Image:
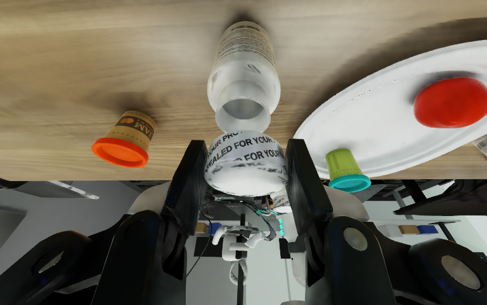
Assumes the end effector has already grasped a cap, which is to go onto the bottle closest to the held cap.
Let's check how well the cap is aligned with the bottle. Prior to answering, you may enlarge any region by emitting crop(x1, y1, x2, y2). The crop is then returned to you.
crop(170, 50, 310, 190)
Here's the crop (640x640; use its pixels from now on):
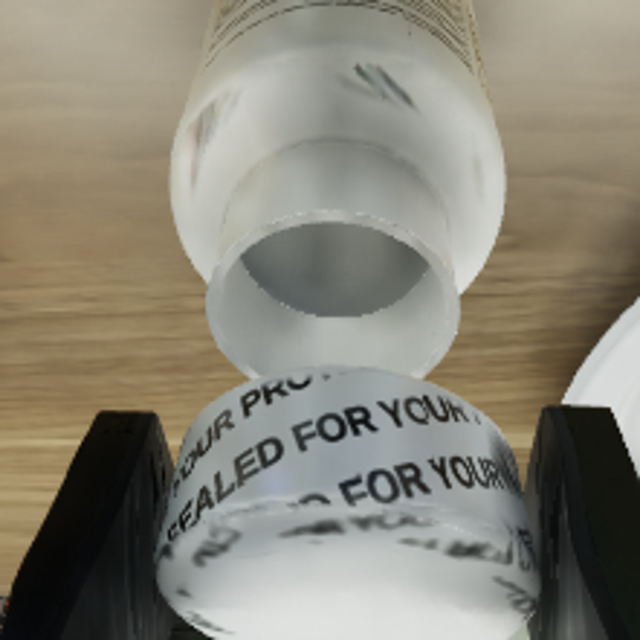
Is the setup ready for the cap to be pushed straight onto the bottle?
Not yet. Shift the cap 2.2 mm to the left and 7.0 mm nearer to the camera. Then guide it straight on.
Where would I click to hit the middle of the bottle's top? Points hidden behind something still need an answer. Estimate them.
[332, 322]
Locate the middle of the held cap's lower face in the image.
[347, 473]
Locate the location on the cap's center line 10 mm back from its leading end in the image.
[345, 550]
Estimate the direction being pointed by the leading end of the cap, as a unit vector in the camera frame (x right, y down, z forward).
[0.04, -0.81, 0.59]
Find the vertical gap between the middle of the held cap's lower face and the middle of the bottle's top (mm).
17.4 mm
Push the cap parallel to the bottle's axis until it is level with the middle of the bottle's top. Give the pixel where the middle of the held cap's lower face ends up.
[349, 362]
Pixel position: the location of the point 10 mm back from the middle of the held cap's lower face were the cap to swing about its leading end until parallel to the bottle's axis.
[346, 551]
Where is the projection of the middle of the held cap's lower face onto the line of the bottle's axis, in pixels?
[328, 436]
